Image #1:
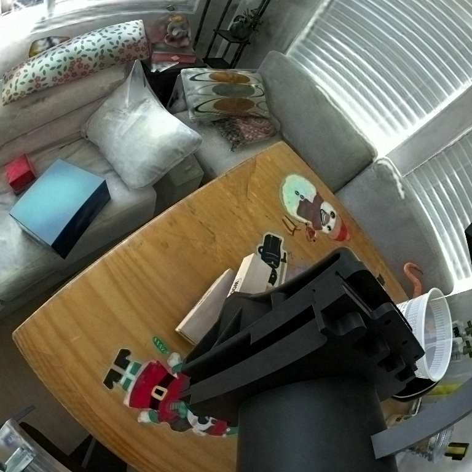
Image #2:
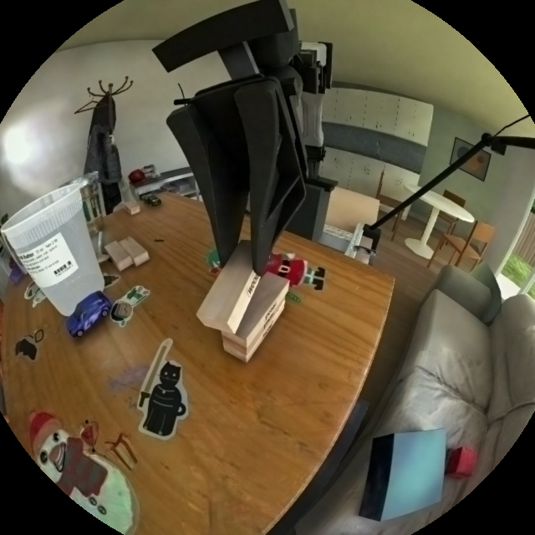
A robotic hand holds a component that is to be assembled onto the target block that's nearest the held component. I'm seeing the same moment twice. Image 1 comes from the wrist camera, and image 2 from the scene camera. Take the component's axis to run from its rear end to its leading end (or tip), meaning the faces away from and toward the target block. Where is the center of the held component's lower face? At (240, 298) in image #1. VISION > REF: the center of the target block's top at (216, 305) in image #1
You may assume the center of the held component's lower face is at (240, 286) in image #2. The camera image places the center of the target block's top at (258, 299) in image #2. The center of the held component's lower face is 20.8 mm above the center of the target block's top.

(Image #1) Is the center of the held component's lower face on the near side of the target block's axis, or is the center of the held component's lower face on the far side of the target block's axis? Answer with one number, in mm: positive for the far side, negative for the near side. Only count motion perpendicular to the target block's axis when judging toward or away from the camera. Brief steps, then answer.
Image #1: leading end at (240, 298), target block at (216, 305)
Image #2: leading end at (240, 286), target block at (258, 299)
Let g be the gap along the axis, d the offset away from image #1's camera, and s the offset downward in image #1
s ≈ 0.2 mm
In image #1 it looks 20.9 mm out along the axis: 0.3 g + 0.95 d = 20.9
In image #2 it looks 9.1 mm out along the axis: 0.68 g - 0.34 d + 0.65 s = 9.1
Solving: g = 20.9 mm, d = 15.4 mm
=> 15.4
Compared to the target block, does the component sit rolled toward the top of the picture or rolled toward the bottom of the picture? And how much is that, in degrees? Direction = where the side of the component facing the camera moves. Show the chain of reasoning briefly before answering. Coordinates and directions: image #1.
Across its leading end, its midline runs from (229, 291) to (250, 306)
Matched to the target block, that would run from (230, 289) to (249, 308)
So it's rolled about 10° toward the bottom of the picture
=> Down, 10°
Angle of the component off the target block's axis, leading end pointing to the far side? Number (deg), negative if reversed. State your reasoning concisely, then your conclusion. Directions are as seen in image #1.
Leading end at (240, 298)
10 mm back along its center line: (247, 296)
If it were straight, that would be at (244, 297)
The difference has a component of 3.0 px to the far side
At about 1.11 px/mm, that's 3.0 / 1.11 = 2.7 mm
Its rear end leans asin(2.7 / 10) = 16° that way, so its leading end points to the near side
=> -16
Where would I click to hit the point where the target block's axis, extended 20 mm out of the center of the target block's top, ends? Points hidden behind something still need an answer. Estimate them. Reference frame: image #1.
(223, 303)
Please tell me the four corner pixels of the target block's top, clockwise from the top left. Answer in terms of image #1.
(229, 267), (249, 284), (201, 347), (179, 329)
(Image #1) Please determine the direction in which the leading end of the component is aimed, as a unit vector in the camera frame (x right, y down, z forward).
[-0.60, 0.38, 0.71]
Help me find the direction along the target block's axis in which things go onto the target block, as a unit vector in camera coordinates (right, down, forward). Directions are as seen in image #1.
[-0.37, 0.36, 0.86]
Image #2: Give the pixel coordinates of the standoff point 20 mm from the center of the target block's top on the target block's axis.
(259, 282)
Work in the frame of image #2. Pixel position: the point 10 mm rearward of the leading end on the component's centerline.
(236, 277)
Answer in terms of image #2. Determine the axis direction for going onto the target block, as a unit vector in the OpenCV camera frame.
[-0.06, 0.78, 0.62]
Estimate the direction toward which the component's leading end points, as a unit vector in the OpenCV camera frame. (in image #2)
[0.19, 0.70, 0.69]
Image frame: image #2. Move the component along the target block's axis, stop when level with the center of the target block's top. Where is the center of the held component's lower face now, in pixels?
(241, 305)
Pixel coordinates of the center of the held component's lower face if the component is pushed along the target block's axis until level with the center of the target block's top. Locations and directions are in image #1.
(231, 301)
